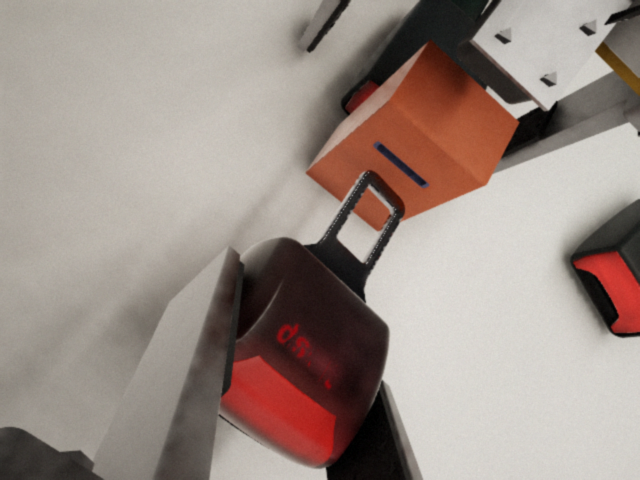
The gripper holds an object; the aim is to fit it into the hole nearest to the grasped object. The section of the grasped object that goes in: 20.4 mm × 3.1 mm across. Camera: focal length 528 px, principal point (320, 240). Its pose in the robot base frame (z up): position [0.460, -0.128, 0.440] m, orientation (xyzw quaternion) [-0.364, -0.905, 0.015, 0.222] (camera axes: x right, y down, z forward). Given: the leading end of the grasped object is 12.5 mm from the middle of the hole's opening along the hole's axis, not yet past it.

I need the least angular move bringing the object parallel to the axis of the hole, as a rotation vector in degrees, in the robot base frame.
[-1, 4, 1]
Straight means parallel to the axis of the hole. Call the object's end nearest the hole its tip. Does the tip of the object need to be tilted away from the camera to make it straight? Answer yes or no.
no
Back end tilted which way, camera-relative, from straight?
Toward the camera.
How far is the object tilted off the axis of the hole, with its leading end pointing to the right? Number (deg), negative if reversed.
-0.3
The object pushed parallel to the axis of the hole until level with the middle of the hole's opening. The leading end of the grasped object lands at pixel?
(404, 159)
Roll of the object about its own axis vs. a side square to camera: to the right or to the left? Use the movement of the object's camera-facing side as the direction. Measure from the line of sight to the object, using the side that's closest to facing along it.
right
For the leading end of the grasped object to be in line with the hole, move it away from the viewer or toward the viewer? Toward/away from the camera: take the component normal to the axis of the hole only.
away
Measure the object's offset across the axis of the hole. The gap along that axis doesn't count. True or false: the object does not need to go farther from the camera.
False
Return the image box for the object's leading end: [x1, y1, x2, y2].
[366, 166, 407, 206]
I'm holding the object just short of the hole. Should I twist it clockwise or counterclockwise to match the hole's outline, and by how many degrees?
Counterclockwise, 9.5 degrees.
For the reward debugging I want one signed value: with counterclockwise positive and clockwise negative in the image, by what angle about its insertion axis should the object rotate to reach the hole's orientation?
9.5°
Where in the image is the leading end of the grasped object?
(387, 186)
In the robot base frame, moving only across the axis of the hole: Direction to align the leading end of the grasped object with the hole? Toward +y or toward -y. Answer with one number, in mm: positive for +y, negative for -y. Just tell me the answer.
1
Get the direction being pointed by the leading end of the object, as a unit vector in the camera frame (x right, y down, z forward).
[0.49, -0.75, 0.45]
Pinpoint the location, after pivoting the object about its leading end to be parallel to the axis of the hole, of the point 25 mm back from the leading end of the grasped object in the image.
(350, 245)
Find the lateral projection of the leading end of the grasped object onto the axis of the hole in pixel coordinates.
(384, 192)
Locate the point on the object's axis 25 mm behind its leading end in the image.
(352, 243)
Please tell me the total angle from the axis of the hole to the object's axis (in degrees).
4.2
